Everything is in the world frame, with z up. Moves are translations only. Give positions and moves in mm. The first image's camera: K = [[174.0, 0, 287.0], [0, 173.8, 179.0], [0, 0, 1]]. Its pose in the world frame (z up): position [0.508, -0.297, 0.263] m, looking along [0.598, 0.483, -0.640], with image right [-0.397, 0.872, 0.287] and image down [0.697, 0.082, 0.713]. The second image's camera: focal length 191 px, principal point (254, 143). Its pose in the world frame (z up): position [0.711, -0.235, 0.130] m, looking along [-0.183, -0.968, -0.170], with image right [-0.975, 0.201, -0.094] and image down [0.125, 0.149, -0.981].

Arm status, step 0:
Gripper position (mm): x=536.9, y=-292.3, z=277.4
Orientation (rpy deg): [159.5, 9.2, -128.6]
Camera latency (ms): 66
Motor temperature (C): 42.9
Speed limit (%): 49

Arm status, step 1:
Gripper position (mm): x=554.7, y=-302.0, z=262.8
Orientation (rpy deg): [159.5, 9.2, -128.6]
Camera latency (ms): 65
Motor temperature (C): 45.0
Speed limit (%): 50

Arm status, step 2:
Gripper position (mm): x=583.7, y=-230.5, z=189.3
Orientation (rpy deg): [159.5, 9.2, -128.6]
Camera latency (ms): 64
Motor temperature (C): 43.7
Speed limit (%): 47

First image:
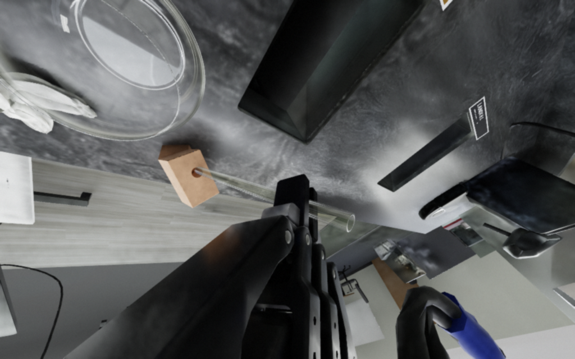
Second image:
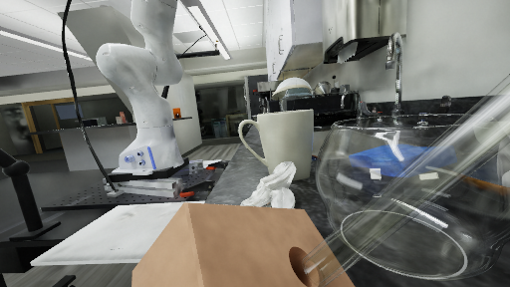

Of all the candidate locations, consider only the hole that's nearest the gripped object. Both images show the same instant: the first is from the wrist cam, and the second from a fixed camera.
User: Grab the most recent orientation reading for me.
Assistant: [159.5, 9.2, -128.6]

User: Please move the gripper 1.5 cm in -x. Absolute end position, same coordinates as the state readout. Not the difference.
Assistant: x=568.7, y=-230.5, z=189.3

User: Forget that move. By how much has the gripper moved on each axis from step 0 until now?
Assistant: x=46.8, y=61.8, z=-88.1

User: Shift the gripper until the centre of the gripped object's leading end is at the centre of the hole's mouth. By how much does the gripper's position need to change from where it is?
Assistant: x=2.9, y=-1.4, z=1.9
